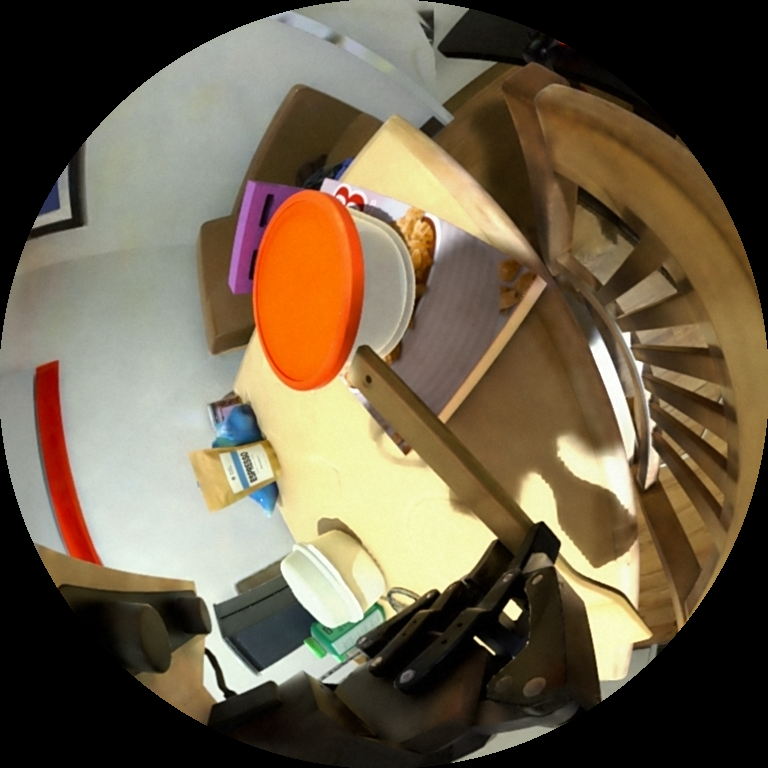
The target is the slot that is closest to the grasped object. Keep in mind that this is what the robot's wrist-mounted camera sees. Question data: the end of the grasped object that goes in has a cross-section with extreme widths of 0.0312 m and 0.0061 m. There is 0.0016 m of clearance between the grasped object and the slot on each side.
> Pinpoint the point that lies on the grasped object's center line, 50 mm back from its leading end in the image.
(405, 416)
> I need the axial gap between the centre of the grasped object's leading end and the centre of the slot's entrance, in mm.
165 mm
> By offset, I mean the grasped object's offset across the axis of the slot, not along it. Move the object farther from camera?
No
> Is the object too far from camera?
Yes
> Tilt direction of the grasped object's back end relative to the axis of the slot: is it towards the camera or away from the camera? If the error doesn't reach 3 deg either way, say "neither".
neither
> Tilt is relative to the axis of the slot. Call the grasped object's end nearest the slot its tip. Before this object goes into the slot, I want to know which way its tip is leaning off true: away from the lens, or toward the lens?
Toward the lens
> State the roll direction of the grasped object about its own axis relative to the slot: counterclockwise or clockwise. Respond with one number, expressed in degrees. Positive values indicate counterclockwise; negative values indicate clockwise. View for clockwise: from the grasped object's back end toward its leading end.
+3
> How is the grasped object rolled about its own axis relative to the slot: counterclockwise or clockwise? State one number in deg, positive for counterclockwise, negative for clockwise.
+3
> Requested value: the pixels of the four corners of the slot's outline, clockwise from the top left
(253, 249), (262, 249), (256, 279), (248, 279)
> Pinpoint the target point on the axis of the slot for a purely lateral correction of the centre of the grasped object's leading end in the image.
(333, 372)
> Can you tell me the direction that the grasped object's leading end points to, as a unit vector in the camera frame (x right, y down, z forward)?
[-0.63, -0.69, 0.36]
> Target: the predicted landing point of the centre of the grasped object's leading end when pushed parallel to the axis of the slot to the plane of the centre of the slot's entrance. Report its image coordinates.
(269, 258)
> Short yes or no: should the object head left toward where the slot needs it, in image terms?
Yes
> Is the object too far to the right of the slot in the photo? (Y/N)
Y
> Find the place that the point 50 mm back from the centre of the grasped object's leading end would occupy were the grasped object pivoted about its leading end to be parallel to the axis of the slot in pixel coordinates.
(403, 417)
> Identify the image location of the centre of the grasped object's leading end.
(355, 360)
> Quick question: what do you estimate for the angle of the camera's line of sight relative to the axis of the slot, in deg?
30 deg
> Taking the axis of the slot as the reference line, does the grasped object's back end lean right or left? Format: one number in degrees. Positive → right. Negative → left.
+1
